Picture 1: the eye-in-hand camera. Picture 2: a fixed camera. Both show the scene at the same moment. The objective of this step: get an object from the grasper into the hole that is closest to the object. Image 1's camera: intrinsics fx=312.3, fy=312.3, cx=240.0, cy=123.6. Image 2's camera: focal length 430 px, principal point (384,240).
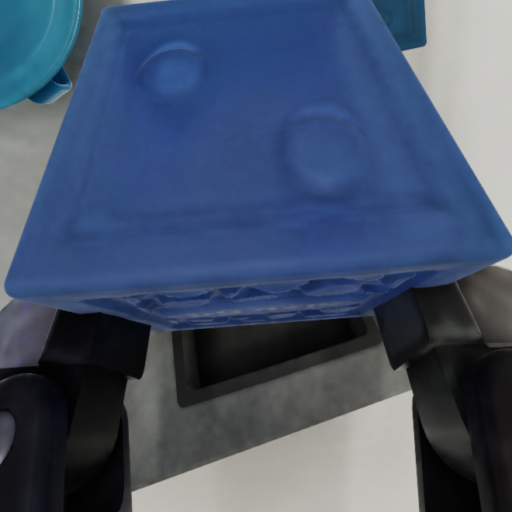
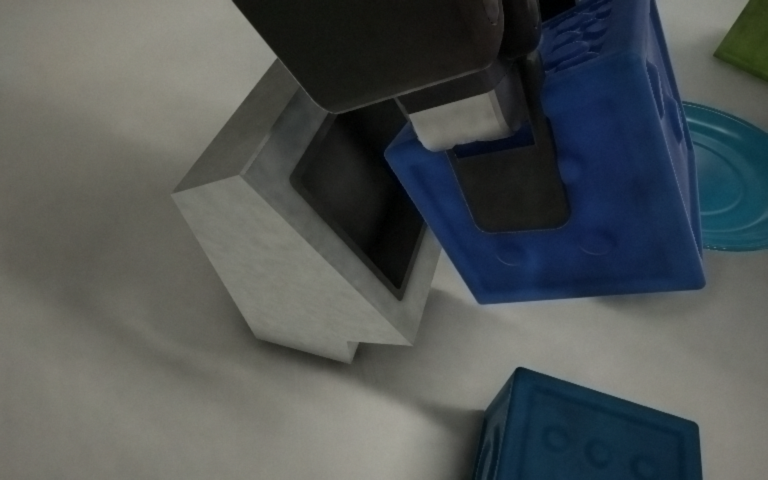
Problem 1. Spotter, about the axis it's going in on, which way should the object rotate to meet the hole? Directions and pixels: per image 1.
Counterclockwise

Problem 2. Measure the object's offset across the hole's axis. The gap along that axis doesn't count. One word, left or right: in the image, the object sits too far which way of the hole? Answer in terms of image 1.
right

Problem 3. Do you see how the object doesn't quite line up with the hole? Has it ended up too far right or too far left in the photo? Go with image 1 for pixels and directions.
It's ended up too far right.

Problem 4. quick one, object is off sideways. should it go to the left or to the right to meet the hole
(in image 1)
to the left

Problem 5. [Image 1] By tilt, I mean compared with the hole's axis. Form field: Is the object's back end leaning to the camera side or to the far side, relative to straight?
The back end leans 6° to the camera side.

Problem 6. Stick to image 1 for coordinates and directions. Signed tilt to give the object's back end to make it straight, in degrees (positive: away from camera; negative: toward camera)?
+6°

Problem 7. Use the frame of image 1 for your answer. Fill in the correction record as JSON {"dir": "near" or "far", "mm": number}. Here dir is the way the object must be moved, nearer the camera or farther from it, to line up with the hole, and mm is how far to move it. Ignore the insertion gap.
{"dir": "near", "mm": 4.1}

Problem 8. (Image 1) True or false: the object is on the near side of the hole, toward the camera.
False
